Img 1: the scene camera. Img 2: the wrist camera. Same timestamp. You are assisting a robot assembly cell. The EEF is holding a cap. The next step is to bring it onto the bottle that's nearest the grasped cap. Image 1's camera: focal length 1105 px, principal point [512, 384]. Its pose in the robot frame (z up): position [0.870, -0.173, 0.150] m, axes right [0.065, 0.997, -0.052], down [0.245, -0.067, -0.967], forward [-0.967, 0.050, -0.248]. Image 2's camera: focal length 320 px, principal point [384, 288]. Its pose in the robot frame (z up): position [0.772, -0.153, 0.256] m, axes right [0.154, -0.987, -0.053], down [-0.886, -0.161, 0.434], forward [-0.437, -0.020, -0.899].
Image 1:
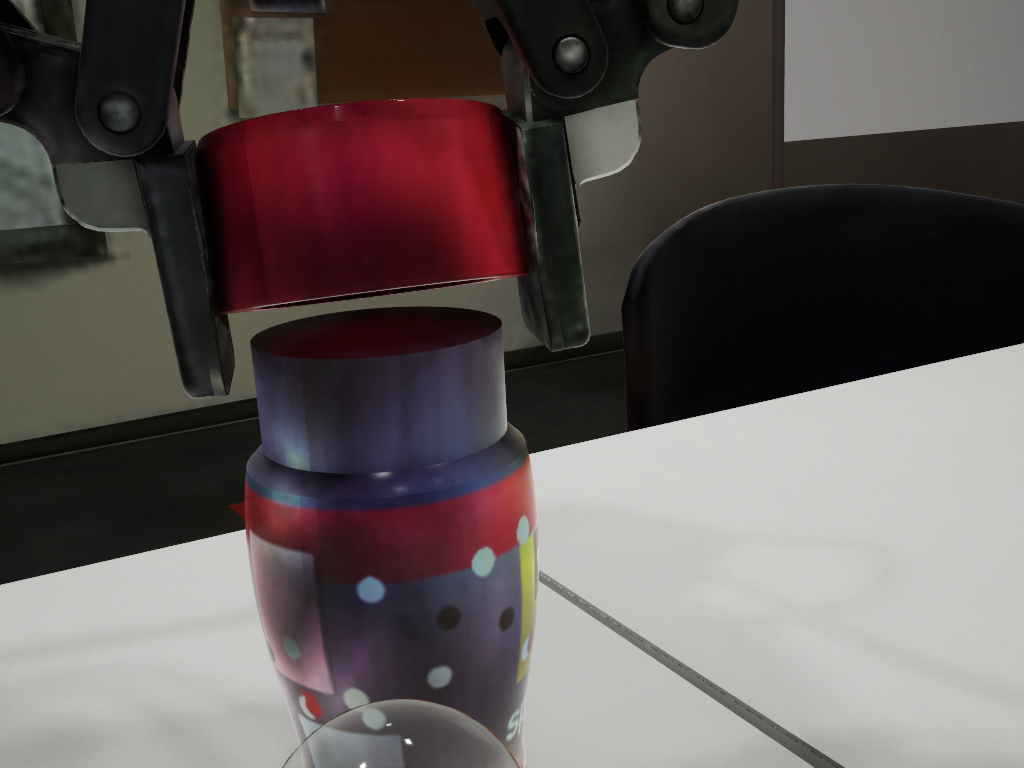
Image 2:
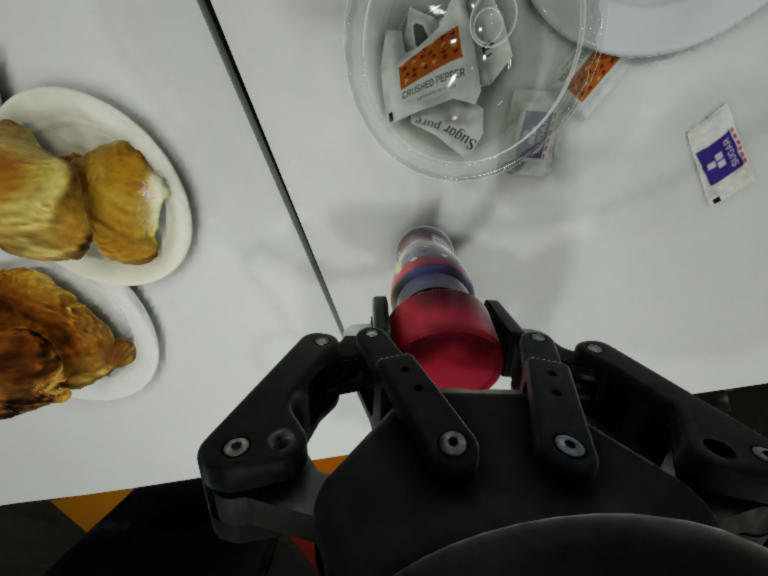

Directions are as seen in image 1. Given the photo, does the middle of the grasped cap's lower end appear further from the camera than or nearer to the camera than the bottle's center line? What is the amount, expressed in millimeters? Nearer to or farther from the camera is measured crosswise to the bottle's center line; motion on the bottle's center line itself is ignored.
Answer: 0.3 mm nearer
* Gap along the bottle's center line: 6.1 mm
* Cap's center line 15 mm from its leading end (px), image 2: [440, 351]
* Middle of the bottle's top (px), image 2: [436, 323]
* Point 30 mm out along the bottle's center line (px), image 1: [362, 147]
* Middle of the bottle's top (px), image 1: [378, 329]
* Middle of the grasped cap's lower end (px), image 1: [376, 294]
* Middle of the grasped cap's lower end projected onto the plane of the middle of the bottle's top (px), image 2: [435, 322]
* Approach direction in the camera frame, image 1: [0.05, 0.97, 0.25]
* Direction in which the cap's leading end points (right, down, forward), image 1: [0.13, 0.99, 0.08]
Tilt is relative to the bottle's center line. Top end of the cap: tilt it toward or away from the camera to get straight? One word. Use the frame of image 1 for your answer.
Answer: toward
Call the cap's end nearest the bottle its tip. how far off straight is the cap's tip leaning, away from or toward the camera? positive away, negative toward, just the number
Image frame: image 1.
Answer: -10°
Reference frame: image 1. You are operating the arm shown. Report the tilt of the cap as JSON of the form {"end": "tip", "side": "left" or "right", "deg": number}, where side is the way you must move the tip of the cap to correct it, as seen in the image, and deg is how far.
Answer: {"end": "tip", "side": "left", "deg": 3}
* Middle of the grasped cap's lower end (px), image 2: [437, 329]
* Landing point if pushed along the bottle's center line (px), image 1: [379, 330]
